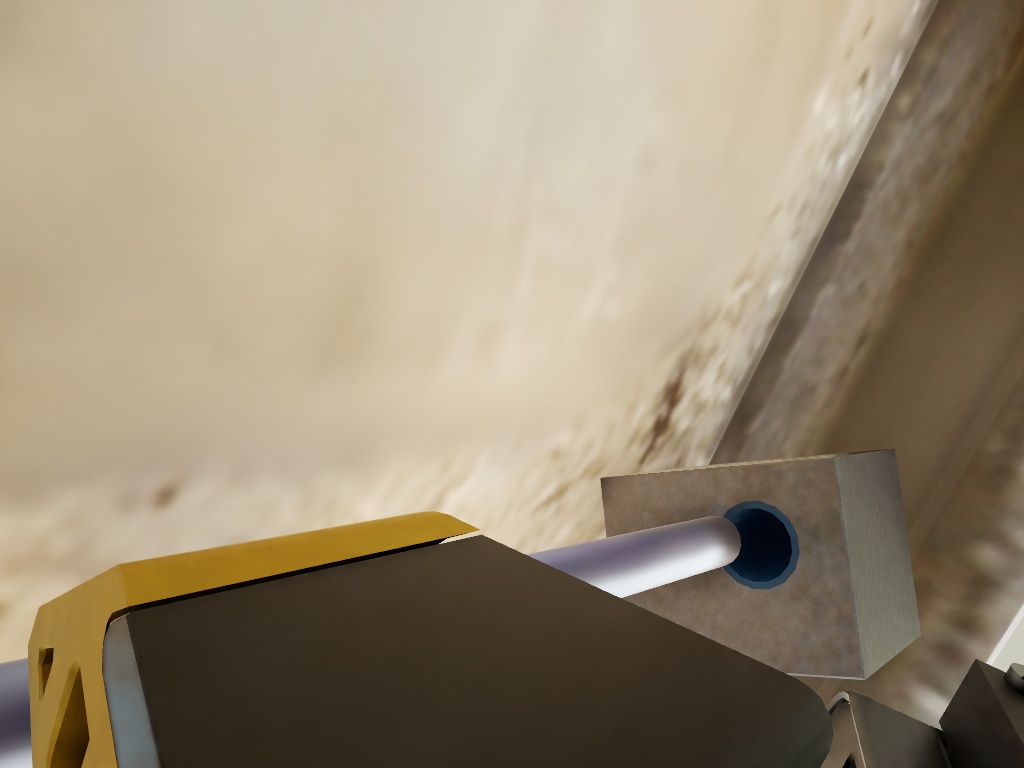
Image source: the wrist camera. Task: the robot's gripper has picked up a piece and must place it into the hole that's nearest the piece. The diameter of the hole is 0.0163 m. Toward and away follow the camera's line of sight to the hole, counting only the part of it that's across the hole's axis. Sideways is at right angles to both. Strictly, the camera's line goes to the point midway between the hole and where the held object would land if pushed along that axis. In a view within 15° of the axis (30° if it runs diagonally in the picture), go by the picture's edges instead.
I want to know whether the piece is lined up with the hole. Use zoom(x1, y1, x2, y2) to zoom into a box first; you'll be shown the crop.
zoom(590, 430, 820, 660)
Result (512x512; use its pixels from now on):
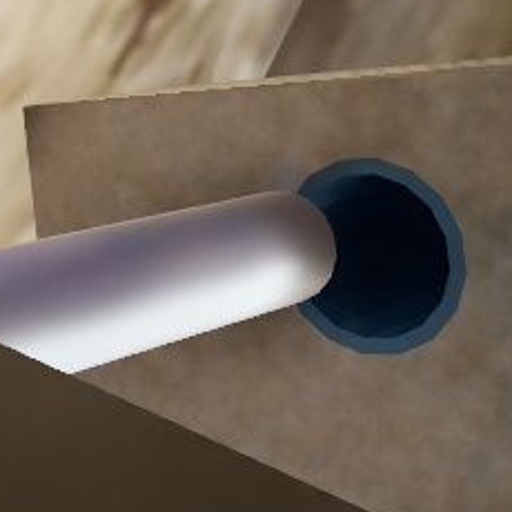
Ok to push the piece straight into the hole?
No. Shift the piece 3 mm toward the bottom of the picture and 7 mm nearer to the camera. Then slide it straight in.
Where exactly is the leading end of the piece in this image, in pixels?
[284, 246]
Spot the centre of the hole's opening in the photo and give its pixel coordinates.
[369, 256]
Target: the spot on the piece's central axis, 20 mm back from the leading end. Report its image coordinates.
[189, 271]
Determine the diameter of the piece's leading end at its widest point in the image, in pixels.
115
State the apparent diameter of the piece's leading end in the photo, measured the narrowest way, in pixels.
99
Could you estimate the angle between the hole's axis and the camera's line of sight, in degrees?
24.6
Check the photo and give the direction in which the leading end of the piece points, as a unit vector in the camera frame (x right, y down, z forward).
[0.63, 0.02, 0.78]
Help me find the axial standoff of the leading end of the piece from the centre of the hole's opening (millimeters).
3
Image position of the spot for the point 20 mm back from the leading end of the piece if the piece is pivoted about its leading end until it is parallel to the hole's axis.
[190, 272]
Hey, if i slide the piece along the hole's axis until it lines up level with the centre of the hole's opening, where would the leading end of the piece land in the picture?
[297, 242]
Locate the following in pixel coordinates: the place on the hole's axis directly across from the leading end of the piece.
[356, 260]
